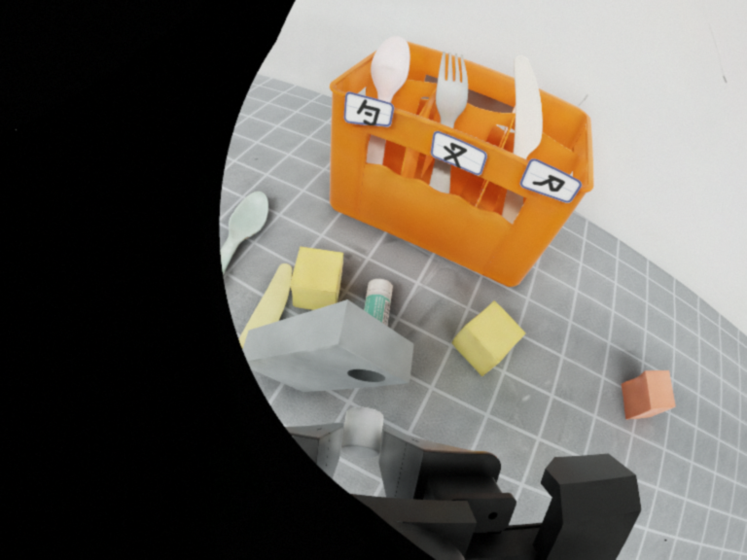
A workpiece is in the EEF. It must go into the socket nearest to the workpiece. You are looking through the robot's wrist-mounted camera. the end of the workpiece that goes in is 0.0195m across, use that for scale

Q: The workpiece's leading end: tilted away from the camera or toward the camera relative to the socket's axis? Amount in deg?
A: Away, 13°
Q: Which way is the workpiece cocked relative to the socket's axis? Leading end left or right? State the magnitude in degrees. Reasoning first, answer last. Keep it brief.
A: Leading end at (364, 415)
20 mm back along its center line: (359, 450)
If it were straight, that would be at (358, 452)
The difference has a component of 0.7 px right
At about 2.01 px/mm, that's 0.7 / 2.01 = 0.3 mm
Its back end leans asin(0.3 / 20) = 1° that way, so its leading end points left
So: Left, 1°
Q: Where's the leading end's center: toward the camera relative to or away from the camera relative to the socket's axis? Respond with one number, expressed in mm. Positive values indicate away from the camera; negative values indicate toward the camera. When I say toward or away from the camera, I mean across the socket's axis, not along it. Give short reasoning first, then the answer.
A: Leading end at (364, 415), socket at (366, 375)
Gap along the axis ≈ 21.6 mm
Pushed straight in, it lands at (371, 376)
Its miss has a component of 0.0 px away from the camera
Scale that way ≈ 0.55 px/mm
Offset = 0.0 / 0.55 = 0.0 mm
So: 0.0
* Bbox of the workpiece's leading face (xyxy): [346, 406, 383, 422]
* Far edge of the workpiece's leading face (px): (363, 422)
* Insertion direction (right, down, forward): [0.15, -0.83, 0.54]
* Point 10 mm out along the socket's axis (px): (363, 393)
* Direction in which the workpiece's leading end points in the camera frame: [0.11, -0.69, 0.72]
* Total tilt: 13°
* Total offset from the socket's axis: 2.7 mm
